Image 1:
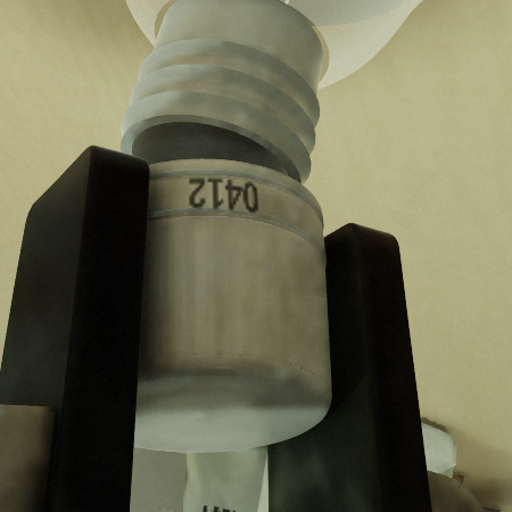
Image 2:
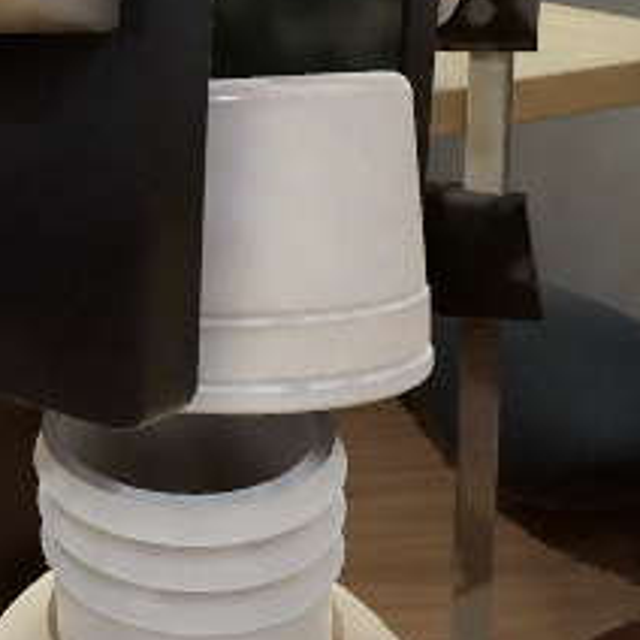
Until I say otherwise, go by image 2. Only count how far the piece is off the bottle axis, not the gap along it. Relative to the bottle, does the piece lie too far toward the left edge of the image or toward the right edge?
It lies too far toward the right edge.
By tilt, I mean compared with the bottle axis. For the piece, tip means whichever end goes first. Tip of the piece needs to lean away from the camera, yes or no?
Yes
